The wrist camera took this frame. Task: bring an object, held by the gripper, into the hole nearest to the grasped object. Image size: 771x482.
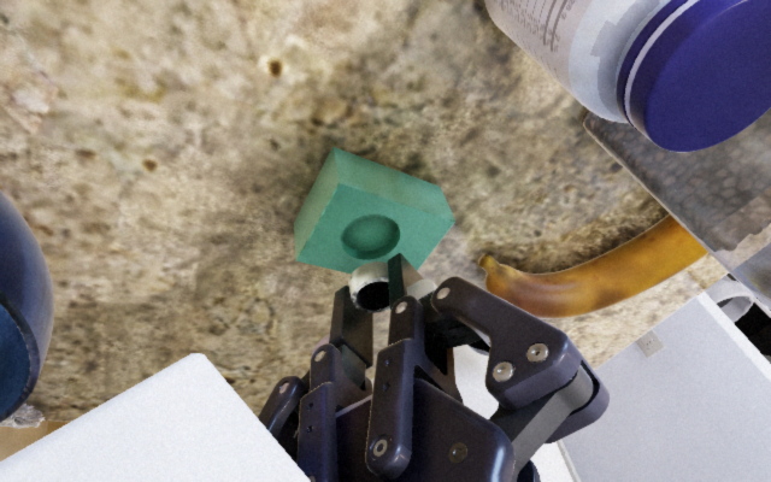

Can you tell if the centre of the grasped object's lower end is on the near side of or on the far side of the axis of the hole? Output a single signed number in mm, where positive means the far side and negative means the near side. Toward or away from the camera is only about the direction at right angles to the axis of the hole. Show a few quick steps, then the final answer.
Leading end at (373, 279), hole at (370, 238)
Gap along the axis ≈ 20.0 mm
Pushed straight in, it lands at (367, 250)
Its miss has a component of 11.2 px to the far side
Scale that way ≈ 1.45 px/mm
Offset = 11.2 / 1.45 = 7.7 mm
So: +7.7

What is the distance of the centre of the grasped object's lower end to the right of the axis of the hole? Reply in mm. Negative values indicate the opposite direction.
-2.9

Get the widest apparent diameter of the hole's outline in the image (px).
60

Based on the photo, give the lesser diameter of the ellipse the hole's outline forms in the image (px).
44

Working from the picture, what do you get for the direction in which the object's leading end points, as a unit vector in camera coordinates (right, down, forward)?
[-0.17, -0.66, 0.73]

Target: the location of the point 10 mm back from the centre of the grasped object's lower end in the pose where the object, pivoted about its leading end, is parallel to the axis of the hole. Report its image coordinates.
(377, 295)
